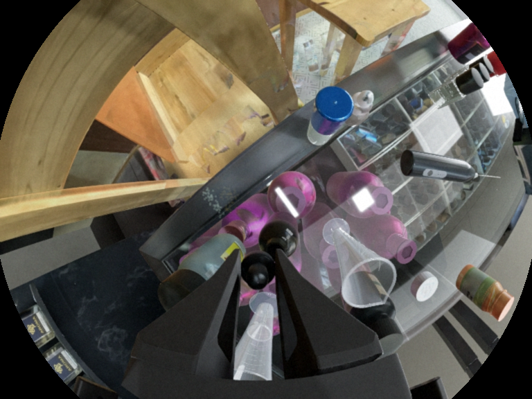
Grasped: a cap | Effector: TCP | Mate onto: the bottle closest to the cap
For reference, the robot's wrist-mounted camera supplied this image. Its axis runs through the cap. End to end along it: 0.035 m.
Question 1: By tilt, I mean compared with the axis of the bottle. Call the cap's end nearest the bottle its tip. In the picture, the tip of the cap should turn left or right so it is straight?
right

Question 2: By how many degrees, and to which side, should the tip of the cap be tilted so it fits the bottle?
5° to the right

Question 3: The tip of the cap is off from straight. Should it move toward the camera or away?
toward

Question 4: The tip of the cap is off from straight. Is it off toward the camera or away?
away

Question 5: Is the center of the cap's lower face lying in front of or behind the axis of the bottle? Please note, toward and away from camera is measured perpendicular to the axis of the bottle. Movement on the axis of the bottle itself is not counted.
Behind

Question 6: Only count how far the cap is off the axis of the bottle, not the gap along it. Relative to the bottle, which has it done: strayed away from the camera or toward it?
away
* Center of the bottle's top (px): x=274, y=252
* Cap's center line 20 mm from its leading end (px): x=257, y=274
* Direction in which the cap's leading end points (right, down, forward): [-0.03, 0.12, 0.99]
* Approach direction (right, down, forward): [0.16, -0.13, 0.98]
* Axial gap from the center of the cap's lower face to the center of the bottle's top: 19.9 mm
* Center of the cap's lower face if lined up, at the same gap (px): x=271, y=264
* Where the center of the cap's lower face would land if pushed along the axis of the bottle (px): x=263, y=254
